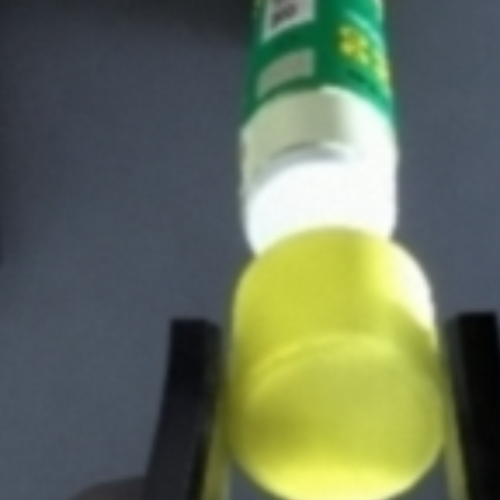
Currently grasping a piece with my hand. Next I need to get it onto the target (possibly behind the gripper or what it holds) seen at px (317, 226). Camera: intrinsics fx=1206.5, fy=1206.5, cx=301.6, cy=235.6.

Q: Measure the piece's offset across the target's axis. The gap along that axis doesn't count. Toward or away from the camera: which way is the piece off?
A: Away from the camera
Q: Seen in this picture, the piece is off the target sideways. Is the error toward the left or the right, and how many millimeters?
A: Toward the right, 2.3 mm
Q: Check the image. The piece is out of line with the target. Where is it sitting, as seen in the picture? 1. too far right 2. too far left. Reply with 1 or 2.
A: 1
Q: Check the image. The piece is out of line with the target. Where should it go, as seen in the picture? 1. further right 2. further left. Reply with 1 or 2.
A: 2
